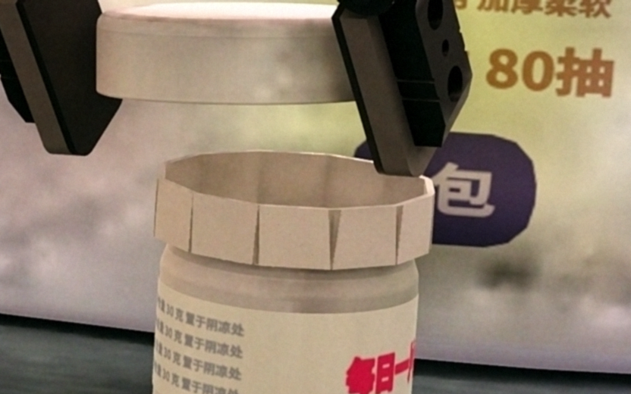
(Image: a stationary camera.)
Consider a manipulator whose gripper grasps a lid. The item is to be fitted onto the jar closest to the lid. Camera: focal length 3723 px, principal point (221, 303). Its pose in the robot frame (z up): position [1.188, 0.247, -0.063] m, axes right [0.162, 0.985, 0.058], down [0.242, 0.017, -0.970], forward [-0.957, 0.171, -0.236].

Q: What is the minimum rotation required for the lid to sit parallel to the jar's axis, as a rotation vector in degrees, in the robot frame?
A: [-2, 6, 0]
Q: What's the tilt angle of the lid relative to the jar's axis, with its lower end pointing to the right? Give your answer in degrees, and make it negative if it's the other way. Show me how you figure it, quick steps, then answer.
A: Lower end at (243, 92)
10 mm back along its center line: (243, 36)
If it were straight, that would be at (246, 37)
The difference has a component of 3.0 px to the left
At about 5.6 px/mm, that's 3.0 / 5.6 = 0.5 mm
Its upper end leans asin(0.5 / 10) = 3° that way, so its lower end points to the right
Answer: 3
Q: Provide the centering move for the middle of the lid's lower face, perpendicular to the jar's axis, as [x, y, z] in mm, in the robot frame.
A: [2.4, 10.0, 0.0]
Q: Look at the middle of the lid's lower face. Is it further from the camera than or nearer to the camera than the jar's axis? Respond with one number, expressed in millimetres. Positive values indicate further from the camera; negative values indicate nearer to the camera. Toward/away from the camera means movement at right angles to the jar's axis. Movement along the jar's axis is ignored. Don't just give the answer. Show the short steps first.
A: Lower end at (243, 92), jar at (295, 178)
Gap along the axis ≈ 15.1 mm
Pushed straight on, it lands at (238, 174)
Its miss has a component of 0.5 px further from the camera
Scale that way ≈ 1.12 px/mm
Offset = 0.5 / 1.12 = 0.4 mm
Answer: 0.4
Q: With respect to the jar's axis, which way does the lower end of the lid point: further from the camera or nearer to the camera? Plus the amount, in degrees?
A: Nearer, 6 deg
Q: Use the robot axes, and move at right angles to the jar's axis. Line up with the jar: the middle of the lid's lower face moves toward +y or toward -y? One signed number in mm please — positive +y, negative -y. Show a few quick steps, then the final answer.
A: Move to the right ≈ 10.3 mm, along [0.19, 0.98, 0.00]
Move further from the camera ≈ -0.5 mm, along [-0.98, 0.19, 0.00]
y: 10.3 × 0.98 + -0.5 × 0.19 = 10.0 mm
Answer: 10.0
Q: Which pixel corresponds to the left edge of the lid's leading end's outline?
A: (96, 91)
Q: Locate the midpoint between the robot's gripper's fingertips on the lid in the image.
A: (247, 126)
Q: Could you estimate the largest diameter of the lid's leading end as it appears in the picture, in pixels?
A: 294 px
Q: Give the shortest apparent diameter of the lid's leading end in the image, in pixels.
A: 25 px
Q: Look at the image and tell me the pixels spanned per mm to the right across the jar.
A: 5.6
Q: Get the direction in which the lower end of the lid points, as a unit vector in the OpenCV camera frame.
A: [-0.01, 0.99, 0.14]
